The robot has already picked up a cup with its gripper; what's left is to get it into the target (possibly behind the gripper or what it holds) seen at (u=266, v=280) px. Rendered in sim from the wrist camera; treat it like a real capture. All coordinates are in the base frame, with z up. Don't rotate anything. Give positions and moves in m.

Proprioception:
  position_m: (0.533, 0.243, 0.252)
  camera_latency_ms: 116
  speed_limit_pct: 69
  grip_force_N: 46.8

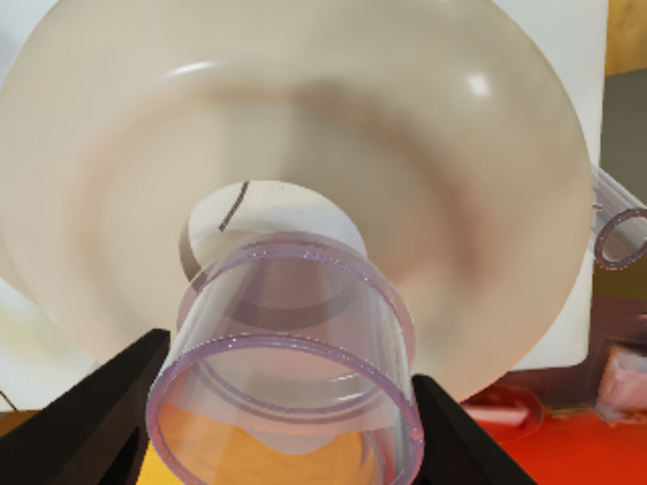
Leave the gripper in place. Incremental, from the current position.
(0.000, 0.000, 0.000)
